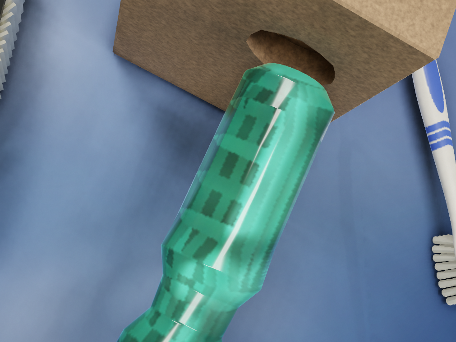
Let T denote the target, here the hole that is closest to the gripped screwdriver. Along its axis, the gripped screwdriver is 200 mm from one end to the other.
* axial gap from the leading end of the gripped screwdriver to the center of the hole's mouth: 9 mm
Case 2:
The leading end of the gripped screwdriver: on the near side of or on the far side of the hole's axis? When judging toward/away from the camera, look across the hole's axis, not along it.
near side
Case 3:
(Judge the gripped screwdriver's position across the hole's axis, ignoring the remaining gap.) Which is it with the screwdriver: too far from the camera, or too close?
Too close to the camera, 8 mm.
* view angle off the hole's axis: 61 degrees
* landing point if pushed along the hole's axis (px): (308,48)
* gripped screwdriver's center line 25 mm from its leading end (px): (256,170)
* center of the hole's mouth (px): (292,59)
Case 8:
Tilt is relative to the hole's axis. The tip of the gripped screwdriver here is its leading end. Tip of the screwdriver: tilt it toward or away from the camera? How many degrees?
Away, 7°
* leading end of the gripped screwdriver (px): (295,79)
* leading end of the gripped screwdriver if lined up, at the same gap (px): (279,88)
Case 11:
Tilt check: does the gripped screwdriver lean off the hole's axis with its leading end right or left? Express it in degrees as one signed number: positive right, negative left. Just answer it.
0
